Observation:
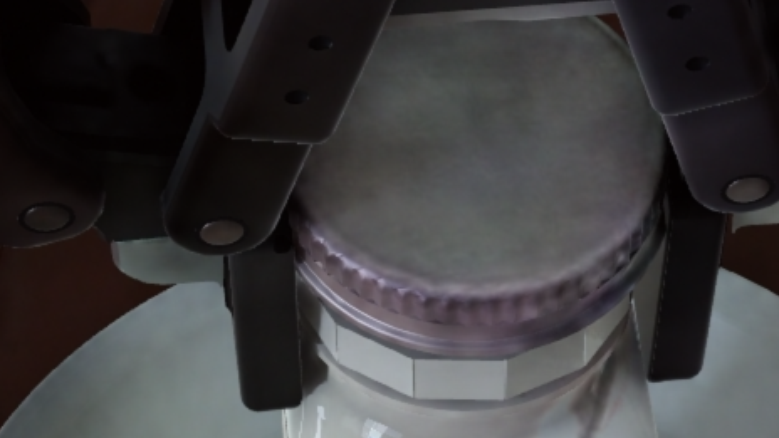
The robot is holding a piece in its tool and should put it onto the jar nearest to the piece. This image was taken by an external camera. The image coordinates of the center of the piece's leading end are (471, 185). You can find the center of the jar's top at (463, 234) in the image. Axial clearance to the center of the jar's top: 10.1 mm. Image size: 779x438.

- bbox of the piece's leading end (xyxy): [269, 22, 672, 359]
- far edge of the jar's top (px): (462, 113)
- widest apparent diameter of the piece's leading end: 403 px
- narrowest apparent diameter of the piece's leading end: 335 px
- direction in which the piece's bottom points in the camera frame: [0.00, 0.54, 0.84]
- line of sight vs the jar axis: 43 degrees
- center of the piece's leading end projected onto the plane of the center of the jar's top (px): (471, 247)
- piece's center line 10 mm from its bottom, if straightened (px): (470, 121)

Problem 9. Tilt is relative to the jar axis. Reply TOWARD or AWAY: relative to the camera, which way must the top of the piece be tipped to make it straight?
AWAY

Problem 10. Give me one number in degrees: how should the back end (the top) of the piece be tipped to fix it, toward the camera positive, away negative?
-10°

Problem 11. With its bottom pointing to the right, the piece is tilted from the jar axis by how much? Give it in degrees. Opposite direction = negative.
0

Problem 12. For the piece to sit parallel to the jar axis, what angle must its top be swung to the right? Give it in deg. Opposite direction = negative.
0

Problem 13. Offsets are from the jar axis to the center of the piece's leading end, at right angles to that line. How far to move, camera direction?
2 mm away from the camera.

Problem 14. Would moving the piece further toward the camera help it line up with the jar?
No
